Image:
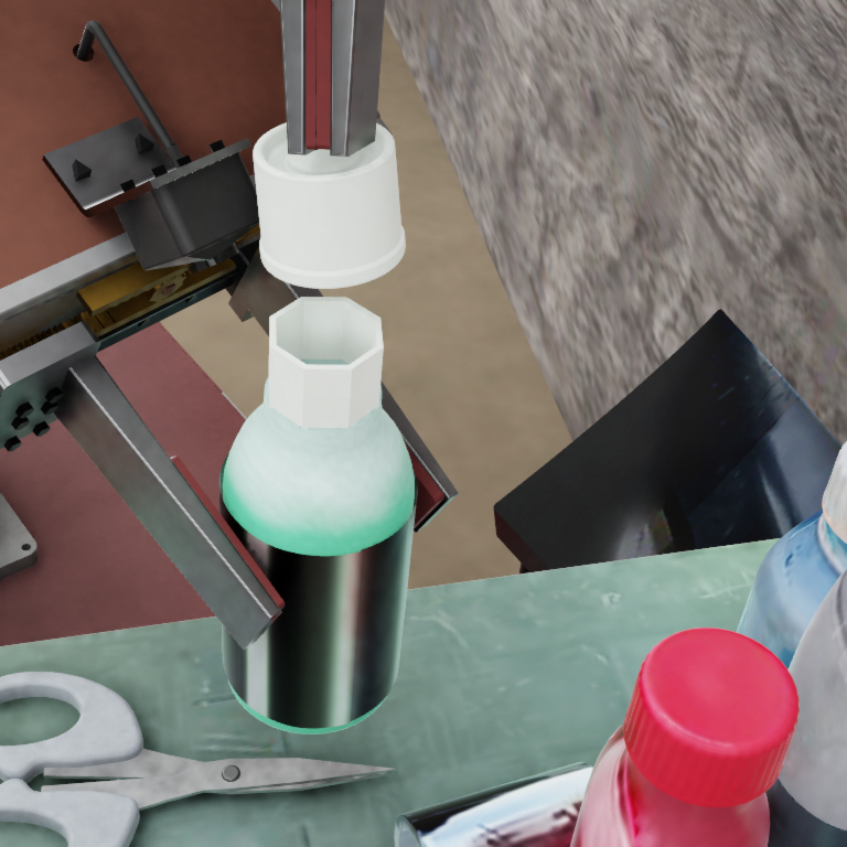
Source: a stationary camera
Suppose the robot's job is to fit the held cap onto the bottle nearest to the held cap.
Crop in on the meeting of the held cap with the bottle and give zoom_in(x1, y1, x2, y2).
zoom_in(150, 100, 450, 400)
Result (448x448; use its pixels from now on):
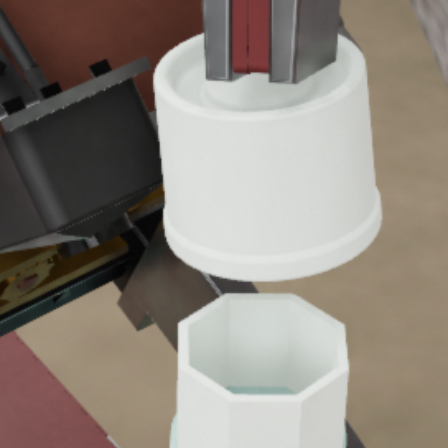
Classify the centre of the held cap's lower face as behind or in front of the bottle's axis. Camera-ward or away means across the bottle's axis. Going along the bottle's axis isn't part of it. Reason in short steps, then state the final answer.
Leading end at (274, 230), bottle at (262, 345)
Gap along the axis ≈ 10.7 mm
Pushed straight on, it lands at (271, 288)
Its miss has a component of 57.2 px away from the viewer
Scale that way ≈ 4.34 px/mm
Offset = 57.2 / 4.34 = 13.2 mm
Answer: Behind
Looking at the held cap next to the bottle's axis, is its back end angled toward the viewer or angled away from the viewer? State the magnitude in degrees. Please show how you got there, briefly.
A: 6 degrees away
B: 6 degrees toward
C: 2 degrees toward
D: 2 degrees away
Leading end at (274, 230)
20 mm back along its center line: (262, 106)
If it were straight, that would be at (279, 114)
The difference has a component of 8.6 px away from the viewer
At about 4.07 px/mm, that's 8.6 / 4.07 = 2.1 mm
Its back end leans asin(2.1 / 20) = 6° that way, so its leading end points toward the viewer
Answer: A
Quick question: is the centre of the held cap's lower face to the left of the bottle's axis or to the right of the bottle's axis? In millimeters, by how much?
Right, 0.9 mm
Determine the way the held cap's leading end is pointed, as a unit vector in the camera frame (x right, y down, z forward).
[0.04, 0.80, 0.60]
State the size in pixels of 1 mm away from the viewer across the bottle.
4.5
